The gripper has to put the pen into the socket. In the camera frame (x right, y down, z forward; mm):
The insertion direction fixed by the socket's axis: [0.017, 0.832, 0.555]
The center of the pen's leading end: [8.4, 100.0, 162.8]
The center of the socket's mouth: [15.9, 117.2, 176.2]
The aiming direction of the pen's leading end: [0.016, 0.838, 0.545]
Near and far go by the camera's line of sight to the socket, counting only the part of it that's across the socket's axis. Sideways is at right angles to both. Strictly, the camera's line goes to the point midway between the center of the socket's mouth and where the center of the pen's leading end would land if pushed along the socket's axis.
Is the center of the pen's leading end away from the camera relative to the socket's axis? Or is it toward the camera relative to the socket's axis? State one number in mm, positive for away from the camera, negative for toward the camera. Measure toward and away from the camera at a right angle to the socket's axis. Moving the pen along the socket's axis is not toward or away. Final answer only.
-2
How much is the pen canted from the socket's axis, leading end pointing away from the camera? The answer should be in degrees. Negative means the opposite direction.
-1
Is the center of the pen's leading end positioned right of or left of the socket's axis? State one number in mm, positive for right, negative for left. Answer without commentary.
-7
